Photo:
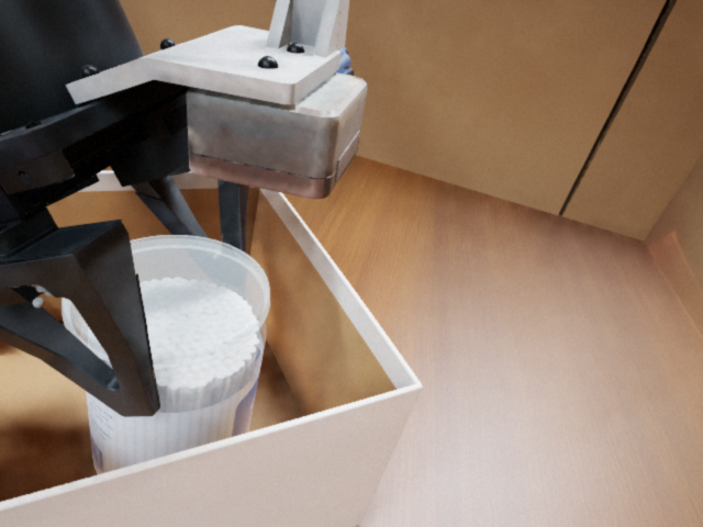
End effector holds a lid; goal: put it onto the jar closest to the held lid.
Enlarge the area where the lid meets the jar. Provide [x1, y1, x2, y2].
[0, 150, 370, 520]
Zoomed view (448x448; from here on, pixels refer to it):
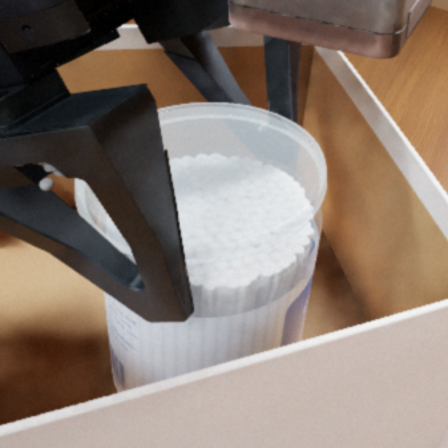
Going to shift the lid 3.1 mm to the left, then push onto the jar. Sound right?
Not yet. That move goes the wrong way. Swing the lid's tail end 4 degrees to the right, pivoting on its bottom. Move the lid 3.1 mm to the right. Then guide it straight on.
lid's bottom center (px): (208, 178)
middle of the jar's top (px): (216, 212)
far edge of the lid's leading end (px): (212, 114)
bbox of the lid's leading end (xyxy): [75, 114, 326, 265]
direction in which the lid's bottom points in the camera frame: [-0.15, 0.82, 0.56]
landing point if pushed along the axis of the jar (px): (207, 209)
